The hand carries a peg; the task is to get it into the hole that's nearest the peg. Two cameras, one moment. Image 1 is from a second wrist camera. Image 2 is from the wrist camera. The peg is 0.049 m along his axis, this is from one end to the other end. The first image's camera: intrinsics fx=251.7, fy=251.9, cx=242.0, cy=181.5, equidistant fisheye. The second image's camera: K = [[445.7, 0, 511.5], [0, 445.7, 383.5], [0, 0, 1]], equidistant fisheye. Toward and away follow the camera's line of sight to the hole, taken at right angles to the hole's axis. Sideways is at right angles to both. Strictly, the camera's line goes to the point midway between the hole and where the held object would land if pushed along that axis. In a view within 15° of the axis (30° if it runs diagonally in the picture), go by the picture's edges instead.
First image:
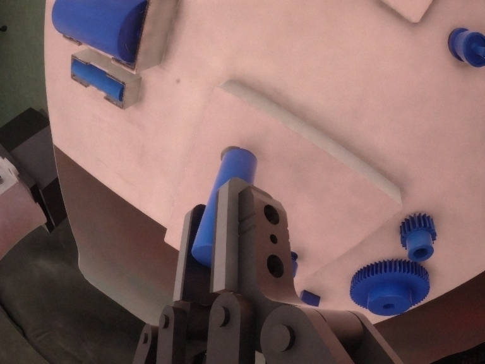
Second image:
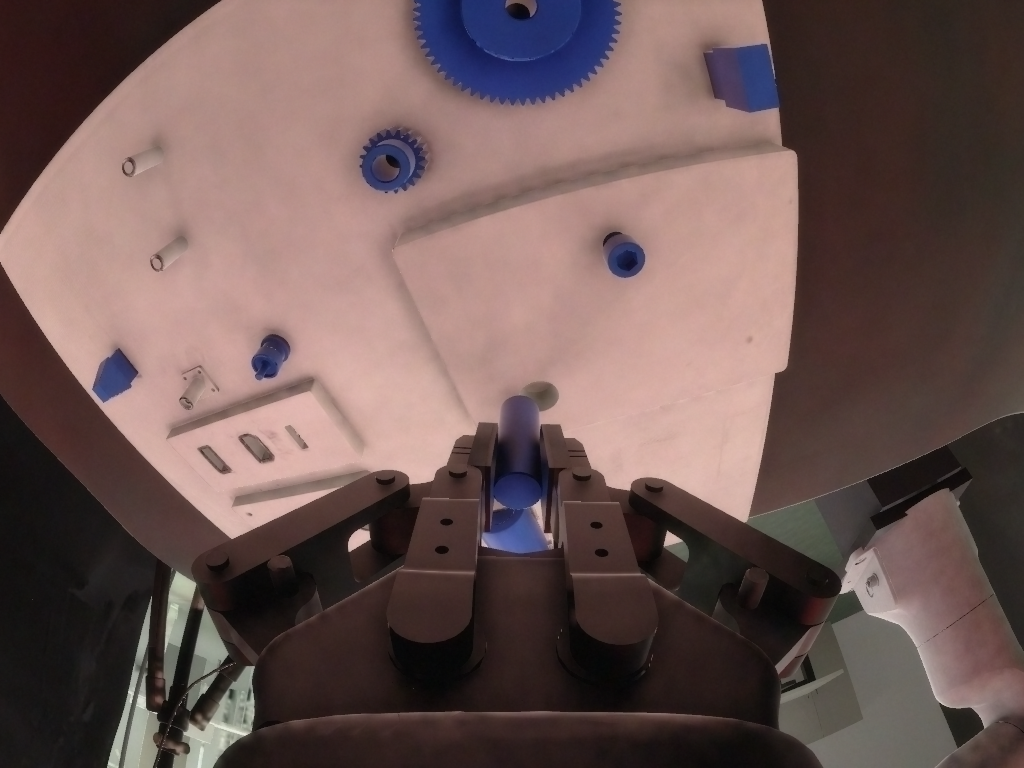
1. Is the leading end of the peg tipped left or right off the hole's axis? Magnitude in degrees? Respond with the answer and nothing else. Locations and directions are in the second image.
3° right
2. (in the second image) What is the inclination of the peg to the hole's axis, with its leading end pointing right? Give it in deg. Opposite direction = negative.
3
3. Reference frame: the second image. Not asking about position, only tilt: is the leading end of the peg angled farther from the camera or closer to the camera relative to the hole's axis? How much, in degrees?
12° farther
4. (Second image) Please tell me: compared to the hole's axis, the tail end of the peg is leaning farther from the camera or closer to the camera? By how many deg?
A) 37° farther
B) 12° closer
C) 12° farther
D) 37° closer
B
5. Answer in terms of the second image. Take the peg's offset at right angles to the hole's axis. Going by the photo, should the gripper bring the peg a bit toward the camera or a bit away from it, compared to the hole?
A bit away from the camera, 1.0 mm.
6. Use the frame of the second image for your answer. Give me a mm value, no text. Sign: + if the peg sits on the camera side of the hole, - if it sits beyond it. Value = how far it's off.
1.0
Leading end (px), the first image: x=240, y=161
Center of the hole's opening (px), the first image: x=236, y=161
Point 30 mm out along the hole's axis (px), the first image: x=208, y=199
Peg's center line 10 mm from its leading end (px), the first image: x=236, y=176
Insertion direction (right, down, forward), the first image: [0.36, -0.59, 0.73]
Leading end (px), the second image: x=519, y=411
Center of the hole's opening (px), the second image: x=538, y=397
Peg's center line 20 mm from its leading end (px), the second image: x=518, y=439
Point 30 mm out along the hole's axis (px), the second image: x=546, y=449
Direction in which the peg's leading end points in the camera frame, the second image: [0.03, -0.46, 0.89]
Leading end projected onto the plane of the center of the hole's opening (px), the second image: x=518, y=397
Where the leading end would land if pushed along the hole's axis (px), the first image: x=247, y=152
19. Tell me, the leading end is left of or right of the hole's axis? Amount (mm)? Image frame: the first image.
1.7 mm right
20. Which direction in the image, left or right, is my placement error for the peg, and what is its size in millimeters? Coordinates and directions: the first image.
Right, 1.7 mm
